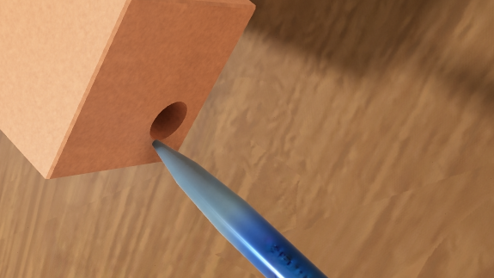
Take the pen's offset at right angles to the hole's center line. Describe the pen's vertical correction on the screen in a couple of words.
Move it up
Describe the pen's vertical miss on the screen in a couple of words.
Too far down
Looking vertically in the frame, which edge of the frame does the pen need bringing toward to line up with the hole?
The top edge
